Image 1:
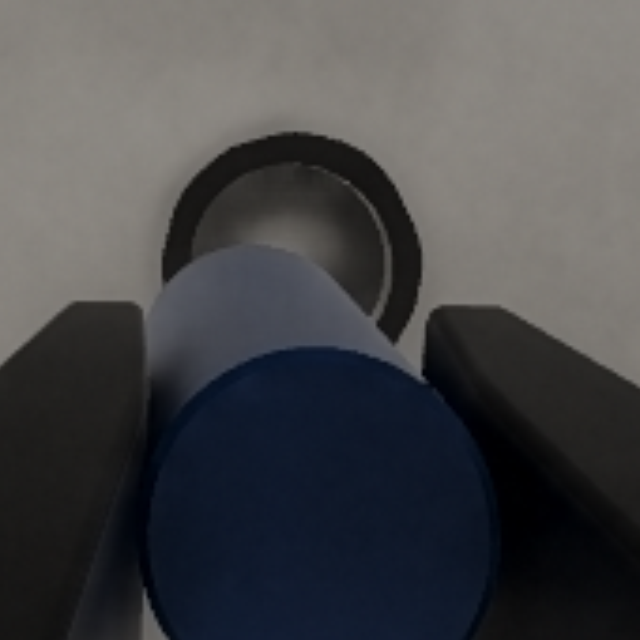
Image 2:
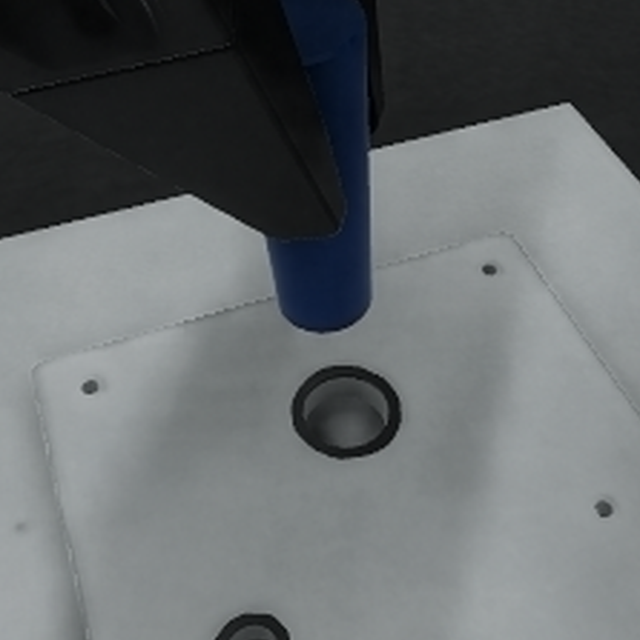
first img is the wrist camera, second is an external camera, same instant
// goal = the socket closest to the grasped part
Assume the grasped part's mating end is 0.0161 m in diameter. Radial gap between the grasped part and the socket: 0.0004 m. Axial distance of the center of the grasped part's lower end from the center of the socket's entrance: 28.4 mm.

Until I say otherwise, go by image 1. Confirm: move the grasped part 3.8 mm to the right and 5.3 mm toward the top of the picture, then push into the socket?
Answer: No. Tilt the grasped part's back end 2 degrees to the left and 4 degrees toward the top of the picture, pivoting on its leading end. Then make that move, and push it straight in.
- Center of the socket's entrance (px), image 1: [291, 265]
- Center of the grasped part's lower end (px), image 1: [252, 361]
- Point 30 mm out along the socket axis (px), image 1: [307, 284]
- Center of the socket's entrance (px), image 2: [345, 410]
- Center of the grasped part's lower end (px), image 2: [325, 297]
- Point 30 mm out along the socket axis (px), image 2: [349, 315]
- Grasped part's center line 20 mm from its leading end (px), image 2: [315, 211]
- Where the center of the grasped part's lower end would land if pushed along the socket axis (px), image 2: [325, 388]
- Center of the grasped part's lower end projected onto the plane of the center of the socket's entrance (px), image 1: [246, 330]
